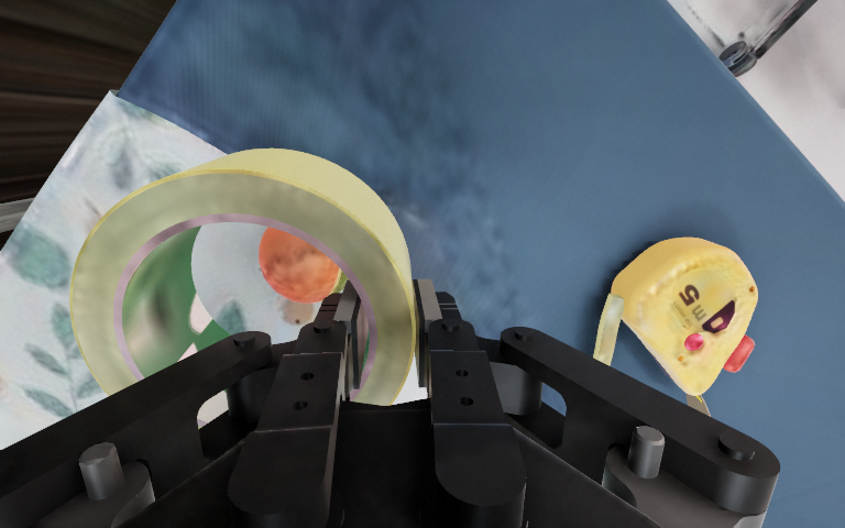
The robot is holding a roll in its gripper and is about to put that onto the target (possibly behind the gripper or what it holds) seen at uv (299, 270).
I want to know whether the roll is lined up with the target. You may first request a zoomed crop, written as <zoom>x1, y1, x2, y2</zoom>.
<zoom>50, 70, 490, 510</zoom>
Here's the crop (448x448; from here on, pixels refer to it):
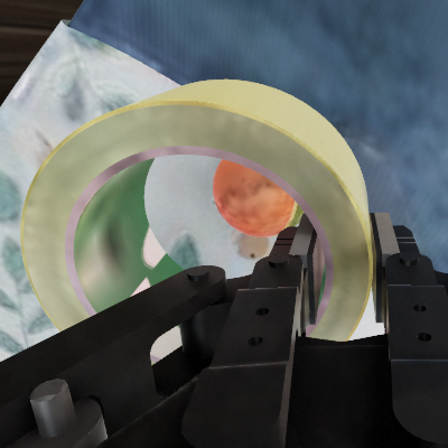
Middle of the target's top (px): (254, 203)
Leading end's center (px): (240, 210)
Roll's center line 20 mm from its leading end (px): (226, 232)
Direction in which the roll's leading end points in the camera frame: [-0.06, -0.37, 0.93]
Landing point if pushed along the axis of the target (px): (251, 196)
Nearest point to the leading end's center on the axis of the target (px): (243, 218)
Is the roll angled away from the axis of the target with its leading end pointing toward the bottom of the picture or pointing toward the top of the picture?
Up
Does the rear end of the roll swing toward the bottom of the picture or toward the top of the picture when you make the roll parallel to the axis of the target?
Up
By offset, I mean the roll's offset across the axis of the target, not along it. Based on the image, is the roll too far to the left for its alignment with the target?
Yes
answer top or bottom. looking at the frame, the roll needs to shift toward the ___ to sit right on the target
bottom
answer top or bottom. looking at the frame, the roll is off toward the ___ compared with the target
top
